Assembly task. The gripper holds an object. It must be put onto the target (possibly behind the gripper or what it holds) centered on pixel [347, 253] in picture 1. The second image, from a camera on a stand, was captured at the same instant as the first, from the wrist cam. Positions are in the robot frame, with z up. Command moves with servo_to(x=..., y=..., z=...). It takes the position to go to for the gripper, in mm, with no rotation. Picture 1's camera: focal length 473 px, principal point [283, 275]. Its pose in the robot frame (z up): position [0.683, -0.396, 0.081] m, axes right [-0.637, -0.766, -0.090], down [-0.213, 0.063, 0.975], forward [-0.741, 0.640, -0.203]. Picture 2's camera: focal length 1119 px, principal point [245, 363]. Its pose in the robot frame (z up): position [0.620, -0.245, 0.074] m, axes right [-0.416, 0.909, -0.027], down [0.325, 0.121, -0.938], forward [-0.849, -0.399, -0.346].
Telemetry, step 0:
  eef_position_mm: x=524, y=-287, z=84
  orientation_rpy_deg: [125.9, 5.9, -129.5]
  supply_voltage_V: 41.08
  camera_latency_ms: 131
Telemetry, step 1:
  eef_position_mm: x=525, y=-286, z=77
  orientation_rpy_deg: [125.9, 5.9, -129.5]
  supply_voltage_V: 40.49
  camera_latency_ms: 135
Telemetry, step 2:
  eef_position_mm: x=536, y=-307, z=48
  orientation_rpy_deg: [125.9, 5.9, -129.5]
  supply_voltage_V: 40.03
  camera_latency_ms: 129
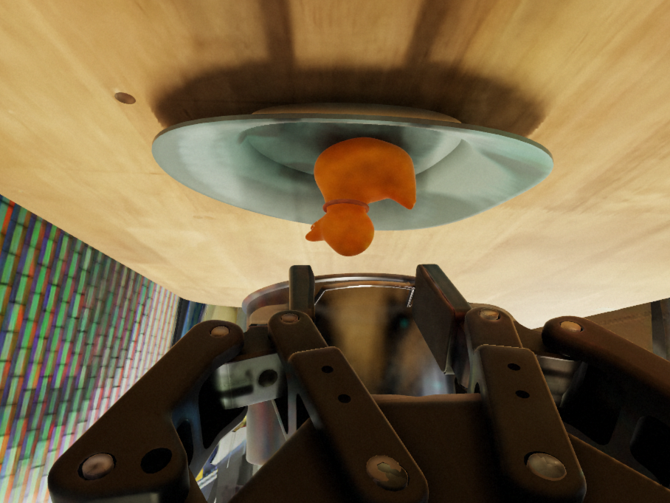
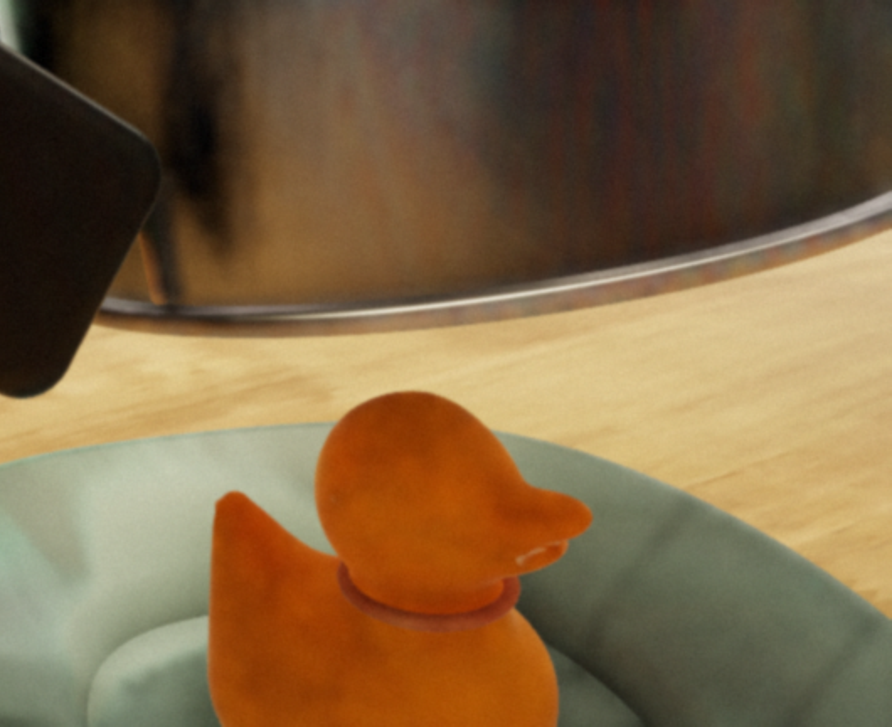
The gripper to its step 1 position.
servo_to(x=525, y=-286, z=77)
